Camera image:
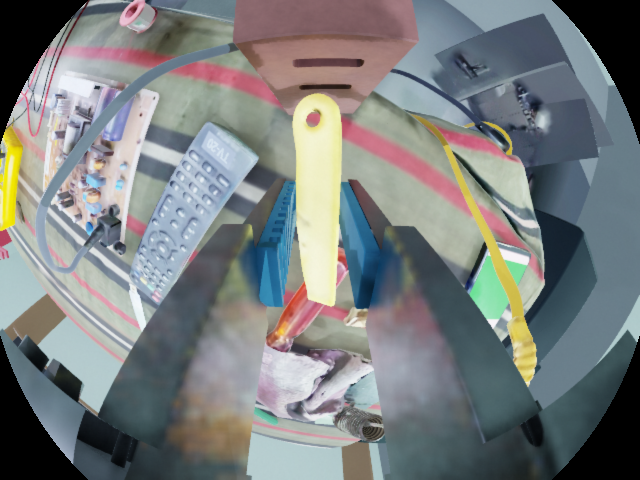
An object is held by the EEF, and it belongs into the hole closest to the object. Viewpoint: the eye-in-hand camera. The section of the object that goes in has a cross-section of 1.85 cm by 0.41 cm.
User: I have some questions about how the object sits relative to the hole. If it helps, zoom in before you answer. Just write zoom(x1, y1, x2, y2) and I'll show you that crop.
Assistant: zoom(170, 30, 440, 300)
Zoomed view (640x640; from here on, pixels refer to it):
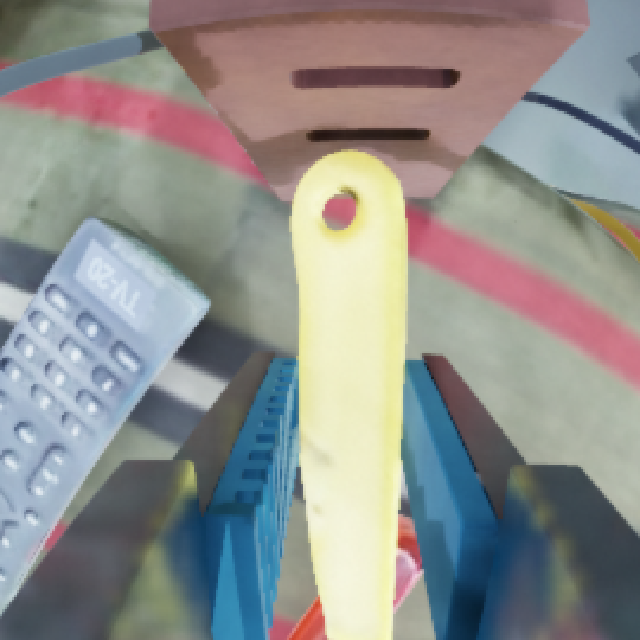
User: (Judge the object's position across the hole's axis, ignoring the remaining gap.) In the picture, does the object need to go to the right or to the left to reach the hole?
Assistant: It needs to go to the right.
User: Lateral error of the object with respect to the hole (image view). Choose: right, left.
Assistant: Left
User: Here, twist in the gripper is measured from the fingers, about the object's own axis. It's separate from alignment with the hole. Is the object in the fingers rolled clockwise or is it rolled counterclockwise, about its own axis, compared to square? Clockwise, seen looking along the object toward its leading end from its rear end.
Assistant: counterclockwise
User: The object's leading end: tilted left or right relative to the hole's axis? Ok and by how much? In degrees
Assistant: right, 1 deg
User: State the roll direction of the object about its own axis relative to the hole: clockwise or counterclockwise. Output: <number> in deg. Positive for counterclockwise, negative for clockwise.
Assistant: 22
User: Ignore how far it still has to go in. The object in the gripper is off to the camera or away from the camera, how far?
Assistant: To the camera, 8 mm.
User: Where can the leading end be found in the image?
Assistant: [346, 152]
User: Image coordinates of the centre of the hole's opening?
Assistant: [368, 134]
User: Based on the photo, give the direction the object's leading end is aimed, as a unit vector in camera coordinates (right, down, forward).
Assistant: [-0.02, -0.93, -0.37]
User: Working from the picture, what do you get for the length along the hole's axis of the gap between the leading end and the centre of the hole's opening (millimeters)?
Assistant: 5 mm
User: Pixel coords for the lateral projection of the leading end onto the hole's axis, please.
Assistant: [369, 163]
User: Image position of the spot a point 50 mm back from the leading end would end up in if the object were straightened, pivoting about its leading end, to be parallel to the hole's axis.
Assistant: [356, 455]
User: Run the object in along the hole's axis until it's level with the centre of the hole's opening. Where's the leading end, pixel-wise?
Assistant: [345, 120]
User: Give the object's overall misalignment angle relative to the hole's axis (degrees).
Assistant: 1 deg
